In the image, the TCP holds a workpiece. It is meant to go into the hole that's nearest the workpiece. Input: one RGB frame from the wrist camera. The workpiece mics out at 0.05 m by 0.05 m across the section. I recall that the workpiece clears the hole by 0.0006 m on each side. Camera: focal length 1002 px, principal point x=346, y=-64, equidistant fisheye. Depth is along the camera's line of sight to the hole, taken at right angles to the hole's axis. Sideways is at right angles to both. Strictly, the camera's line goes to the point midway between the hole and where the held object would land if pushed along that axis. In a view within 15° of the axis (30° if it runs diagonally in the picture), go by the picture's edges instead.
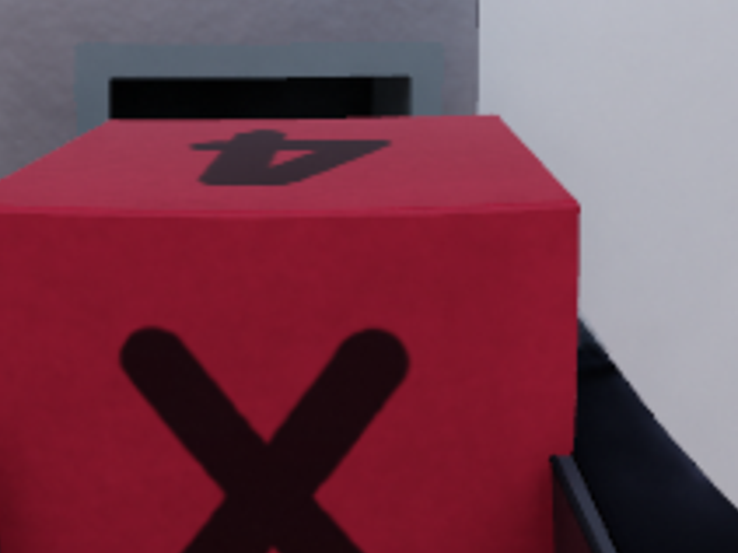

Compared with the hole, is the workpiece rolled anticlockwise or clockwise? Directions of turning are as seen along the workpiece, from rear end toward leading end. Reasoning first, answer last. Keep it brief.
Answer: Across its leading end, its midline runs from x=117, y=304 to x=500, y=301
Matched to the hole, that would run from x=117, y=298 to x=499, y=307
So it's rolled about 2° anticlockwise
Answer: anticlockwise
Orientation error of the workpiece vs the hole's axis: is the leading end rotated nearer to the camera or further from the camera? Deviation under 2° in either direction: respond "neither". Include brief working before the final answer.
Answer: Leading end at x=306, y=307
50 mm back along its center line: x=269, y=496
If it were straight, that would be at x=420, y=490
The difference has a component of 60.2 px nearer to the camera
At about 9.93 px/mm, that's 60.2 / 9.93 = 6.1 mm
Its rear end leans asin(6.1 / 50) = 7° that way, so its leading end points further from the camera
Answer: further
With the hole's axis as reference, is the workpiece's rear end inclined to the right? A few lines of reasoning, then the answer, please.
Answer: Leading end at x=306, y=307
50 mm back along its center line: x=269, y=496
If it were straight, that would be at x=420, y=490
The difference has a component of 129.8 px to the left
At about 11.94 px/mm, that's 129.8 / 11.94 = 10.9 mm
Its rear end leans asin(10.9 / 50) = 13° that way, so its leading end points to the right
Answer: no
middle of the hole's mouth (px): x=263, y=226
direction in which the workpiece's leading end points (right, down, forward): [0.02, 0.04, 1.00]
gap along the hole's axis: 41.6 mm
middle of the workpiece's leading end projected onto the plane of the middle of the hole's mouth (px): x=260, y=229
